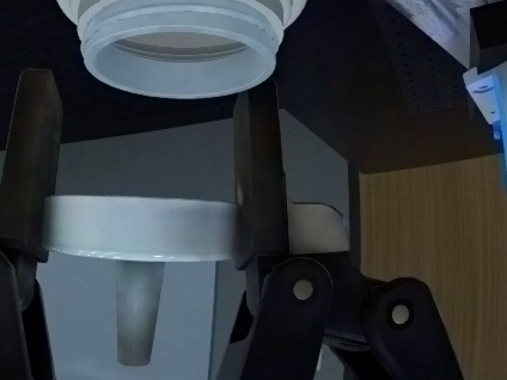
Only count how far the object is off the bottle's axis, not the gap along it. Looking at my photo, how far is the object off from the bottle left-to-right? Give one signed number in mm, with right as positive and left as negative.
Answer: -5.6 mm

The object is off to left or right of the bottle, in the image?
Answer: Left

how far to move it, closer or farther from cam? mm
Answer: closer, 20.4 mm

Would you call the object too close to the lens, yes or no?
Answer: No

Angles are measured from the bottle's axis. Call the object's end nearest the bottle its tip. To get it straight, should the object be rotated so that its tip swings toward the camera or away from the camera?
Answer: Away from the camera

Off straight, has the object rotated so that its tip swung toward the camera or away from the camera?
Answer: Toward the camera
